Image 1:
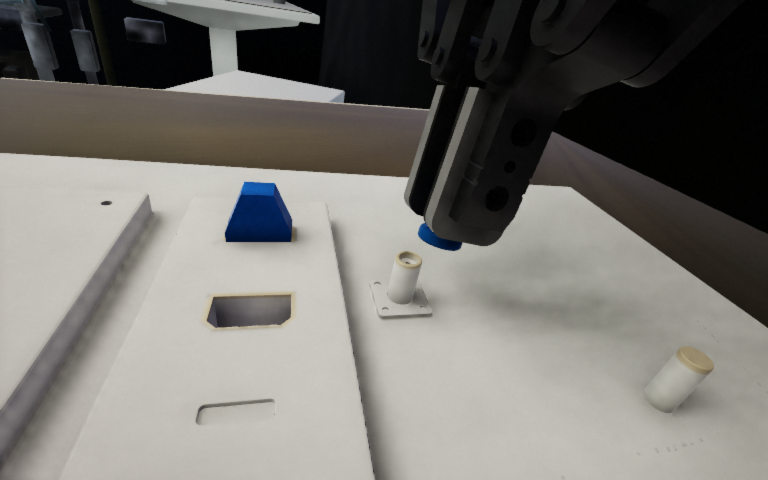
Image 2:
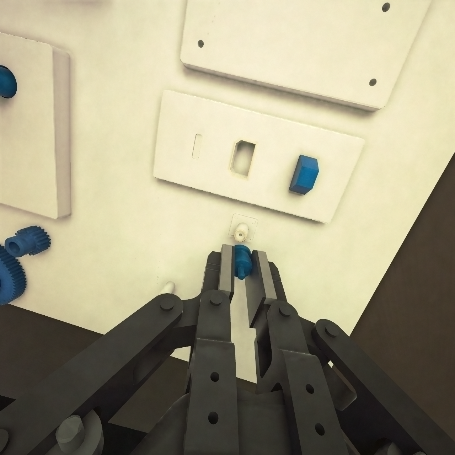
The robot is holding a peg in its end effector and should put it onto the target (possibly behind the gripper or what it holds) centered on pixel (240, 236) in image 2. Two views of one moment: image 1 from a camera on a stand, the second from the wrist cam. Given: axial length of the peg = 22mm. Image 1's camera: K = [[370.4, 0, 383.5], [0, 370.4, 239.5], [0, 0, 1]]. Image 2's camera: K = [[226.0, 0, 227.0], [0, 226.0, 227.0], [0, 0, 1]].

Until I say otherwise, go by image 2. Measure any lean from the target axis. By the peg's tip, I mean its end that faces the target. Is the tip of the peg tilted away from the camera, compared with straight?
No
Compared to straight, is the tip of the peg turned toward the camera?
Yes
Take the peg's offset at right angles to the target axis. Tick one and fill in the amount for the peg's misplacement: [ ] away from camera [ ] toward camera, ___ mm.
Away from camera, 9 mm
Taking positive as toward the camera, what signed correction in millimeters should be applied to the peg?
+9 mm
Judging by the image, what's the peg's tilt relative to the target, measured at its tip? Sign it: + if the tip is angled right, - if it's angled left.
-11°
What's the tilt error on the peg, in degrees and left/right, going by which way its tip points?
11° left
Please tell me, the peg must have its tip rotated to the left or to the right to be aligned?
To the right.
